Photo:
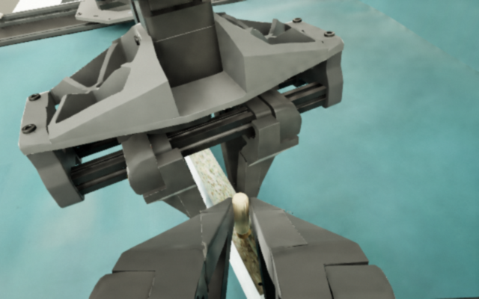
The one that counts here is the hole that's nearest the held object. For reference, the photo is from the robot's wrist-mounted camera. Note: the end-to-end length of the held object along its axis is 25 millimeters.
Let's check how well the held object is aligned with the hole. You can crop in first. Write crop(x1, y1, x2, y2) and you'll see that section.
crop(200, 170, 300, 270)
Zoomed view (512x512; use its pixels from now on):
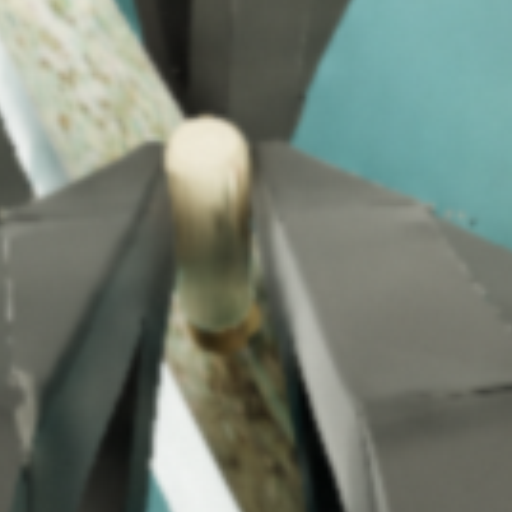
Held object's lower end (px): [216, 308]
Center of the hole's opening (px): [224, 319]
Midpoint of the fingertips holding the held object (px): [212, 154]
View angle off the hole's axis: 34.5°
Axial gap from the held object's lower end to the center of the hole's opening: 5.7 mm
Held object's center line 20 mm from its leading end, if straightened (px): [195, 186]
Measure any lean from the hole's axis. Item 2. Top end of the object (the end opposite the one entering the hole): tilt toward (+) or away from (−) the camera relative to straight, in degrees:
-4.3°
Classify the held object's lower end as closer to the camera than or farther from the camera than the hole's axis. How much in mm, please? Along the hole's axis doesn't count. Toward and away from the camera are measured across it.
Closer, 2.4 mm
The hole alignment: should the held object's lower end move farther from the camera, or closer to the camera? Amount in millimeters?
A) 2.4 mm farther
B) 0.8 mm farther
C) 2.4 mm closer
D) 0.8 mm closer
A
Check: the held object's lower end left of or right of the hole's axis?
Left
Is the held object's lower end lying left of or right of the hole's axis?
Left
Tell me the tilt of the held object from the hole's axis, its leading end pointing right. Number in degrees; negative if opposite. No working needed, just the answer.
-4.0
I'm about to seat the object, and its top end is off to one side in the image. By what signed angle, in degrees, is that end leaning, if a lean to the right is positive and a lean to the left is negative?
4.0°
